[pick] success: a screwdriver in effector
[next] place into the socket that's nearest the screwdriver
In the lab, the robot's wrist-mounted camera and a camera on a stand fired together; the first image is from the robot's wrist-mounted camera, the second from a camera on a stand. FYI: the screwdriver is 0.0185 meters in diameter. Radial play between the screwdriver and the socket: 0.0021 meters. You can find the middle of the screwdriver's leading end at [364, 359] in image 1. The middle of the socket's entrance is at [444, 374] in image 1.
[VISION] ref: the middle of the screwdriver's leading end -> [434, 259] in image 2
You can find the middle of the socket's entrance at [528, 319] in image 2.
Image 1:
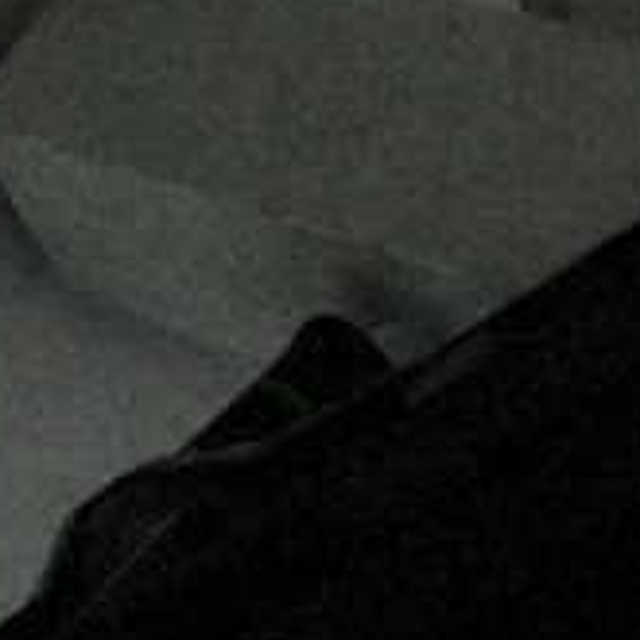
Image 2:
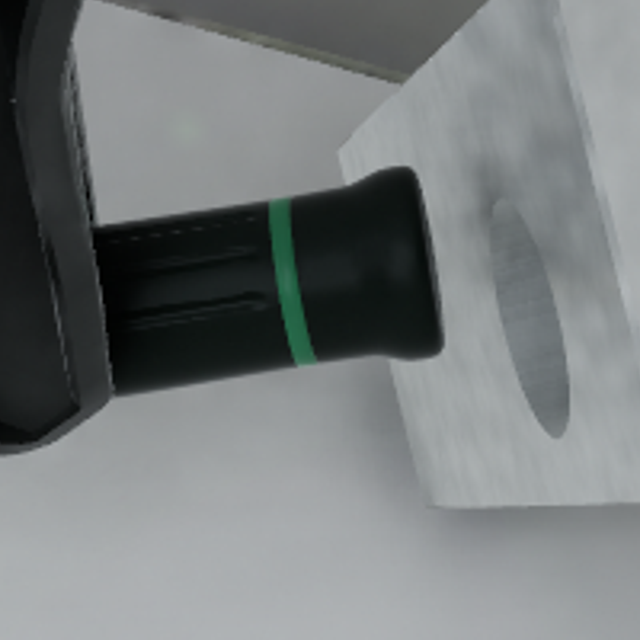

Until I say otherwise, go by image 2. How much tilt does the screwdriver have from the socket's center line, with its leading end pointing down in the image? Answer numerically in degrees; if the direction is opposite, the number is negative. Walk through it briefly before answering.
Leading end at [434, 259]
30 mm back along its center line: [123, 309]
If it were straight, that would be at [125, 332]
The difference has a component of 24.5 px up in the image
At about 10.66 px/mm, that's 24.5 / 10.66 = 2.3 mm
Its back end leans asin(2.3 / 30) = 4° that way, so its leading end points down in the image
=> 4
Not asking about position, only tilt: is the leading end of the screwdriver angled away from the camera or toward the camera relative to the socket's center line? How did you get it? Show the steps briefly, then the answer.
If it were straight, the screwdriver would be seen about 78° from end-on
It's seen about 92° from end-on
Its back end leans 92 - 78 = 14° away from the camera, so its leading end points toward the camera
=> Toward
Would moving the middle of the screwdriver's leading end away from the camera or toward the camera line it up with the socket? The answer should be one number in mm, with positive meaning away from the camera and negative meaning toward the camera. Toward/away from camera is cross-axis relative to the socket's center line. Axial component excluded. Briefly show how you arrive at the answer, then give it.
Image 2: leading end at [434, 259], socket at [528, 319]
Image 1: leading end at [364, 359], socket at [444, 374]
Let g be the gap along the axis, d the offset away from image 2's camera, and s the offset downward in image 2
s ≈ -7.5 mm
In image 2 it looks 7.3 mm out along the axis: 0.97 g + 0.23 d = 7.3
In image 1 it looks -10.4 mm across the axis (right is positive): -0.93 d + 0.38 s = -10.4
Solving: g = 5.6 mm, d = 8.1 mm
=> -8.1
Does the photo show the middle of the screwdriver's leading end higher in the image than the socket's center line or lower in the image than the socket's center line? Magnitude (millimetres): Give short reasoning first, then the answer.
Leading end at [434, 259], socket at [528, 319]
Gap along the axis ≈ 5.6 mm
Pushed straight in, it lands at [490, 246]
Its miss has a component of 79.9 px up in the image
Scale that way ≈ 10.73 px/mm
Offset = 79.9 / 10.73 = 7.4 mm
=> 7.4 mm higher
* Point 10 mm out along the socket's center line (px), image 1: [410, 433]
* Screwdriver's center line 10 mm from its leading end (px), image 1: [313, 408]
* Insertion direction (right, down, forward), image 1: [0.53, -0.75, 0.39]
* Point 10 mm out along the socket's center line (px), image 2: [424, 344]
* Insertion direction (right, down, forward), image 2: [0.96, -0.23, 0.16]
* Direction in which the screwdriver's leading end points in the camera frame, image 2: [0.99, -0.15, -0.07]
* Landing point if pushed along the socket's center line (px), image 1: [383, 326]
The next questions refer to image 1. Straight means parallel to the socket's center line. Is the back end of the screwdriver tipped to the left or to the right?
left
